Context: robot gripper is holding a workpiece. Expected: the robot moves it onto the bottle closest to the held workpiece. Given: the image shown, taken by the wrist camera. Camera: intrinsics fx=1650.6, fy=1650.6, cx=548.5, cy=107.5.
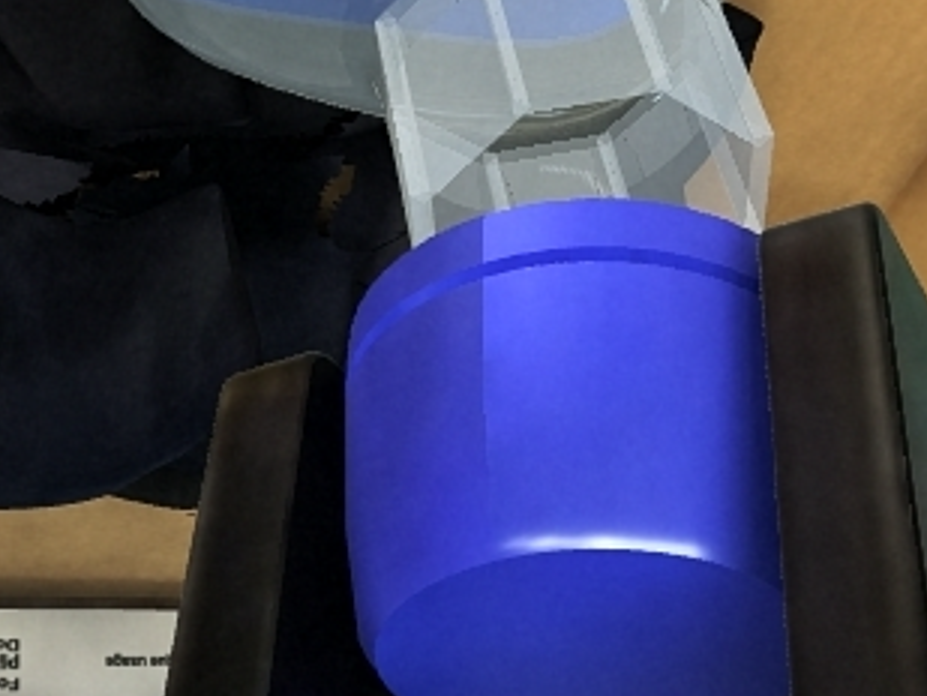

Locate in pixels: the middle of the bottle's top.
x=593, y=215
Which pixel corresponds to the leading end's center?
x=591, y=345
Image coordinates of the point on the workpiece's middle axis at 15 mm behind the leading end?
x=594, y=554
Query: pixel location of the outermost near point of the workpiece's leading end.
x=545, y=187
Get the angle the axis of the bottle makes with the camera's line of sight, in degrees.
50
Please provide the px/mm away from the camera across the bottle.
9.6
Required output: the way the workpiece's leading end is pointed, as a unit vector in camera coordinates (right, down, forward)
[0.00, -0.72, 0.69]
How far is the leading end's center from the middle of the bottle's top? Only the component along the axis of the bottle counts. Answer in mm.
7.6 mm
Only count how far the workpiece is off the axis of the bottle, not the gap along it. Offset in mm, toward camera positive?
-3.5 mm
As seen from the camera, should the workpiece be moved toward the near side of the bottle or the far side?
near
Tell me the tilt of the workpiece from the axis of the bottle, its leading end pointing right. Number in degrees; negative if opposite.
12
